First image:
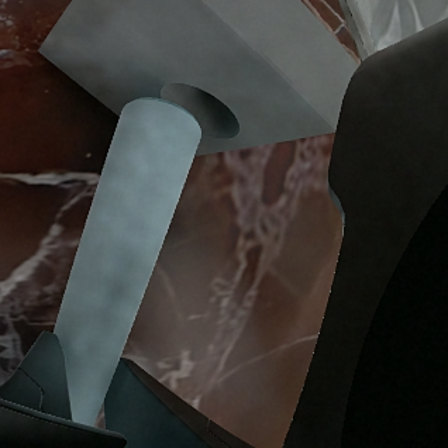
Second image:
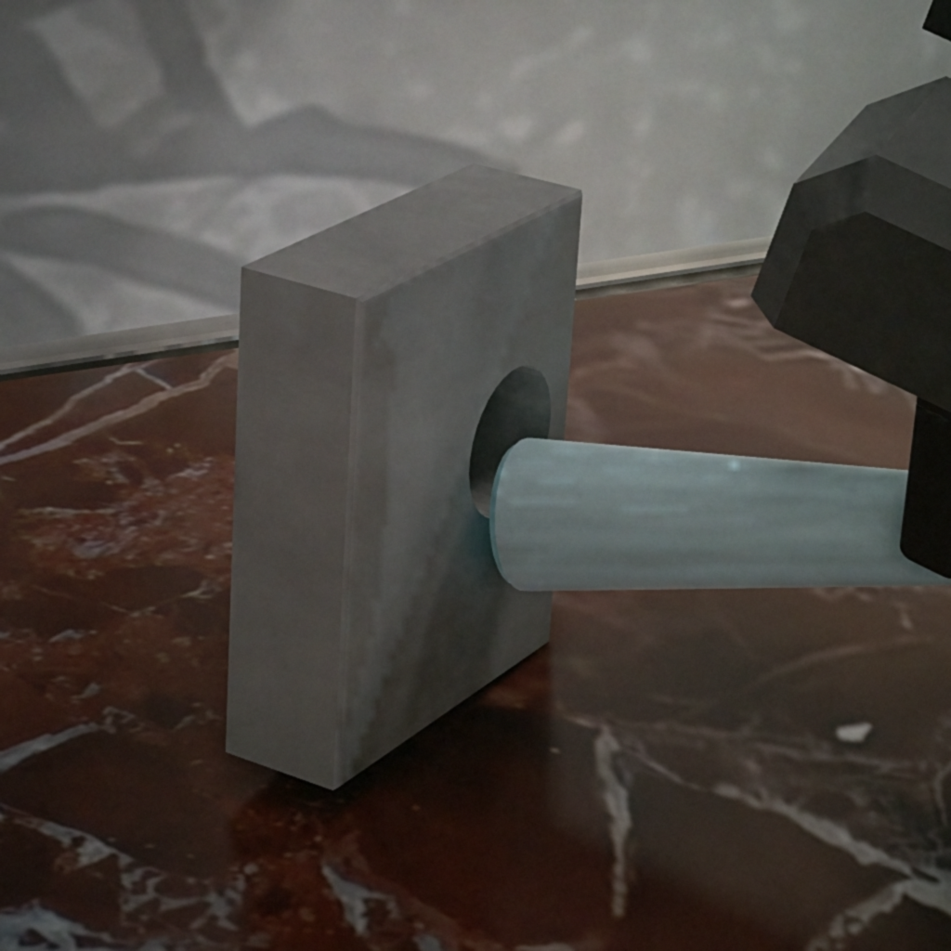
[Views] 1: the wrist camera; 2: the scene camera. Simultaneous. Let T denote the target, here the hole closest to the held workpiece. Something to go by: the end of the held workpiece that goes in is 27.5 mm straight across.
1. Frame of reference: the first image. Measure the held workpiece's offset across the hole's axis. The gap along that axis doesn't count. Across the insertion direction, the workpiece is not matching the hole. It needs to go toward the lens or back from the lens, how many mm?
Toward the lens, 8 mm.
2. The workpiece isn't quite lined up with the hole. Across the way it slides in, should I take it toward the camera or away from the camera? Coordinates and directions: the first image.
toward
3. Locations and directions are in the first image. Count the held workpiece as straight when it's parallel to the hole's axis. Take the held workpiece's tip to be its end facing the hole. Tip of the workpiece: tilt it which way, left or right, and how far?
11° to the right
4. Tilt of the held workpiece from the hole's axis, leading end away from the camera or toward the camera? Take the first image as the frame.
away
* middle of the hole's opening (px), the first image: (199, 112)
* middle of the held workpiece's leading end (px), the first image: (163, 117)
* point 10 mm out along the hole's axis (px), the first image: (184, 137)
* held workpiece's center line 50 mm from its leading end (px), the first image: (115, 257)
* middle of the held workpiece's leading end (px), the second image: (511, 513)
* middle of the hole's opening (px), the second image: (510, 442)
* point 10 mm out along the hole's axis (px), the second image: (558, 455)
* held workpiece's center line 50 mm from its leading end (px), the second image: (773, 523)
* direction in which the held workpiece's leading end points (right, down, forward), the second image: [-0.91, -0.03, 0.41]
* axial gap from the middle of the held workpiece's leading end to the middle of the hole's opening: 4 mm
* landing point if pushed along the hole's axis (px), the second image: (490, 507)
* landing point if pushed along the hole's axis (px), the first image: (169, 107)
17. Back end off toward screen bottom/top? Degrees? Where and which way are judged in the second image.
Toward screen top, 13°
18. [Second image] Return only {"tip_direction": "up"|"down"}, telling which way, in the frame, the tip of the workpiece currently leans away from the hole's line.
{"tip_direction": "down"}
